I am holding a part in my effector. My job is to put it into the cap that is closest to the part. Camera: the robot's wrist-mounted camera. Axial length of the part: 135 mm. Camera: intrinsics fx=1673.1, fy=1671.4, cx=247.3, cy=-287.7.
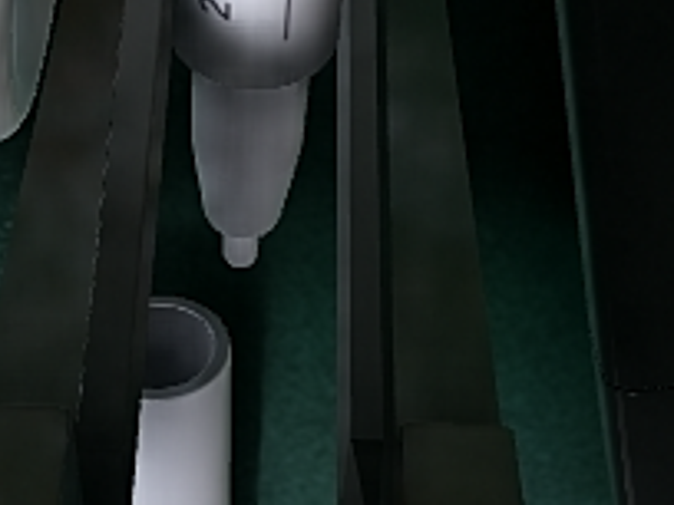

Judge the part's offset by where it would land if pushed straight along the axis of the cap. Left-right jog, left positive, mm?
8.2 mm
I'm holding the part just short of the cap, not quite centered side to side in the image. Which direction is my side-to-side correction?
Leftward.
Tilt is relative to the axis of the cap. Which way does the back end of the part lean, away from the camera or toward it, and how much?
Toward the camera, 12.0 degrees.
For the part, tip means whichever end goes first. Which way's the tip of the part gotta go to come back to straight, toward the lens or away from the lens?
Toward
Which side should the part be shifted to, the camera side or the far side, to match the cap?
The far side, 5.9 mm.
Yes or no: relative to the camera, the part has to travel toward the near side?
No
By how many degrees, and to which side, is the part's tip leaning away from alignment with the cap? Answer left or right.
2.0 degrees, left
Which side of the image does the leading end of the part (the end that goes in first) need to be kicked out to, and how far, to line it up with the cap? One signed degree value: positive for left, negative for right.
-2.0°
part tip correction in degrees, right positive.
2.0
